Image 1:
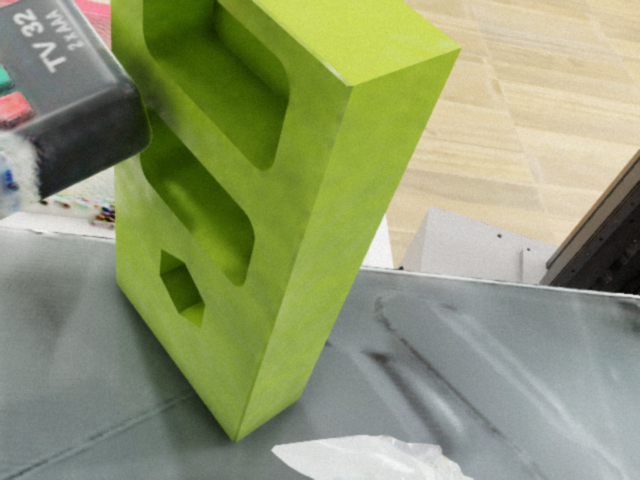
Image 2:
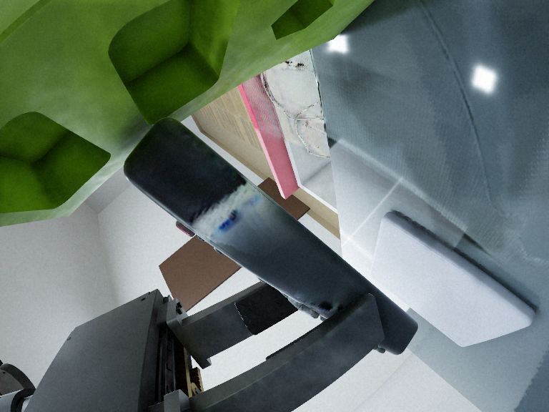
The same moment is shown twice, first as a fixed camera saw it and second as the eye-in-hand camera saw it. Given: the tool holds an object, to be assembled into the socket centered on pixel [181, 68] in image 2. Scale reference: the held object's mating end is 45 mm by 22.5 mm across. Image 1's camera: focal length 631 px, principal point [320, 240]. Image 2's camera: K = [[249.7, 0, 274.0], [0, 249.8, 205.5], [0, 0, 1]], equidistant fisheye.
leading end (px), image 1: [112, 63]
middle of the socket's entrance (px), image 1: [191, 196]
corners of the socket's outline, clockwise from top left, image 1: [141, 95], [258, 227], [241, 295], [139, 171]
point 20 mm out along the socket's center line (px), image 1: [119, 225]
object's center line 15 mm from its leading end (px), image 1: [55, 88]
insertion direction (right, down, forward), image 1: [0.74, -0.39, 0.55]
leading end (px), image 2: [148, 149]
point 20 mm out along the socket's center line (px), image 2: [228, 131]
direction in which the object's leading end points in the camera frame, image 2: [-0.73, -0.60, -0.33]
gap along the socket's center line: 3.1 mm
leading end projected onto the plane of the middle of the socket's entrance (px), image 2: [144, 143]
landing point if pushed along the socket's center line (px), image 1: [123, 61]
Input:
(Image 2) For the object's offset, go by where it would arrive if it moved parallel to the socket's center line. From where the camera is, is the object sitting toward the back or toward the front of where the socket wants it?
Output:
back
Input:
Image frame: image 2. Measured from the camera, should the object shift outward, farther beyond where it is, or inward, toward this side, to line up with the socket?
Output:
Inward
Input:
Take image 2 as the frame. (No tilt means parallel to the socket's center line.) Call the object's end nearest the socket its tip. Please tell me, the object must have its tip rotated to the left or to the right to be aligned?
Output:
To the right.
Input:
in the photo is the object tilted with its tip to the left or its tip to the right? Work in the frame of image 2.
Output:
left
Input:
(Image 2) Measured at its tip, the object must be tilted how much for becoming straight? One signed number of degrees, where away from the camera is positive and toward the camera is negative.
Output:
+5°
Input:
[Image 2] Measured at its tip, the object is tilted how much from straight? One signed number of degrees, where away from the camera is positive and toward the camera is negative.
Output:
-5°
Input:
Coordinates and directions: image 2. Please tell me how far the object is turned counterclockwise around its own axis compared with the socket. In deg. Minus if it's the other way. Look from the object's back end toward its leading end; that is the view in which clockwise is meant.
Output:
-1
